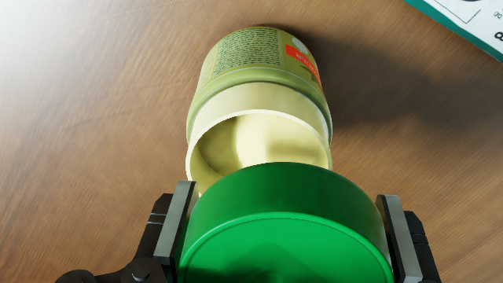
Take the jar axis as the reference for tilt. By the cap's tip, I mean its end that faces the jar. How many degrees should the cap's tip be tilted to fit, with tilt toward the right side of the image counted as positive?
-3°

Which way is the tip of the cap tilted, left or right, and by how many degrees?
Right, 3 degrees

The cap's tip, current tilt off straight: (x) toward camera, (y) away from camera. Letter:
y

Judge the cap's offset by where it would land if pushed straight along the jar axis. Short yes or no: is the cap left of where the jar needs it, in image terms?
No

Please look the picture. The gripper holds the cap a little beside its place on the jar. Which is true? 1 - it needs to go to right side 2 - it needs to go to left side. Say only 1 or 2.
2

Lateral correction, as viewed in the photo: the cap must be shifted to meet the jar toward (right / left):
Left

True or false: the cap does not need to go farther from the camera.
True

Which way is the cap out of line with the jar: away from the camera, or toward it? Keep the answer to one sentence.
It is out of line away from the camera.

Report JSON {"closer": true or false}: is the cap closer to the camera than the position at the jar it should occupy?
{"closer": false}
